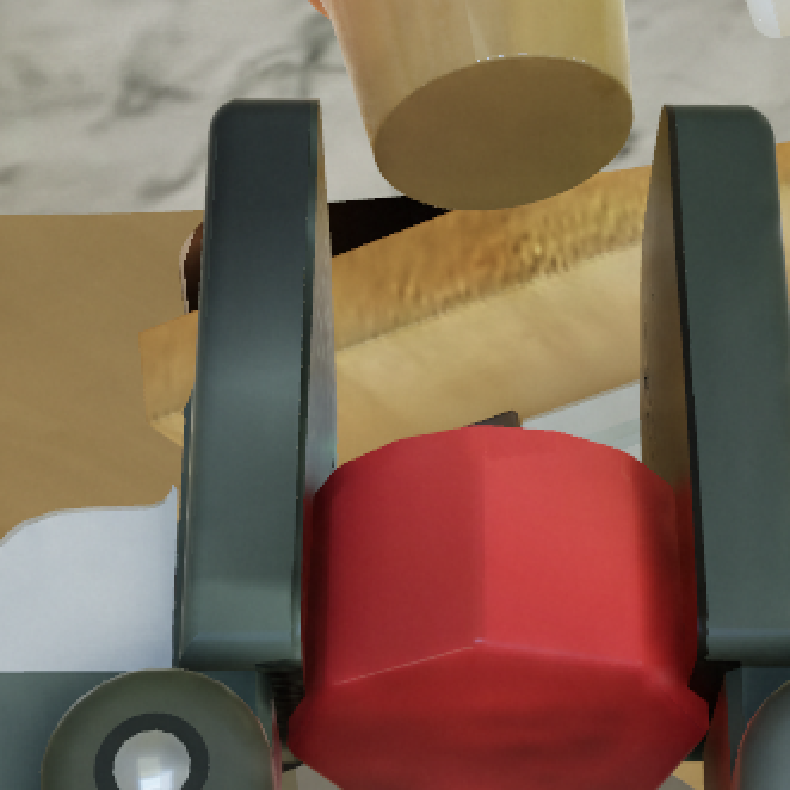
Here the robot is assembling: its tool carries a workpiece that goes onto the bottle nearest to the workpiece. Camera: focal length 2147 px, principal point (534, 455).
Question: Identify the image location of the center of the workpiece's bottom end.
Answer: (494, 532)

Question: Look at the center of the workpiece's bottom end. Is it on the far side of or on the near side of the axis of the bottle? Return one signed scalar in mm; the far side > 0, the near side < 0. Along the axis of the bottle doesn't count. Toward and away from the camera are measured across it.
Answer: -2.1

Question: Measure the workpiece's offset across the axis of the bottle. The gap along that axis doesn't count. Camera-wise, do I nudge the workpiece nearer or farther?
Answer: farther

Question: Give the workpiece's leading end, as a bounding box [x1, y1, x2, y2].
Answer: [303, 424, 683, 626]

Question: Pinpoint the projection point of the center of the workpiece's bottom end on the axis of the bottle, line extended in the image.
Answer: (582, 529)

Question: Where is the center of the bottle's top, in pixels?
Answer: (504, 138)

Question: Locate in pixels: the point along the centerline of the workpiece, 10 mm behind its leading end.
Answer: (496, 676)

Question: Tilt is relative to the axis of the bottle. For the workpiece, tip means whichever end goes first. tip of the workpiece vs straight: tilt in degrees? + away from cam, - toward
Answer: +8.4°

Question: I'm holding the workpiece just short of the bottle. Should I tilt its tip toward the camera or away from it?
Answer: Toward the camera.

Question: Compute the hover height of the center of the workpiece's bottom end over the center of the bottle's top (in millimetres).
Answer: 29.8 mm

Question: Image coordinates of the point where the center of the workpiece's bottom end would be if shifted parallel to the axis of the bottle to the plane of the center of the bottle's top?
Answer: (423, 136)

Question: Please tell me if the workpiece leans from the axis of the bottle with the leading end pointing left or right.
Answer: Right
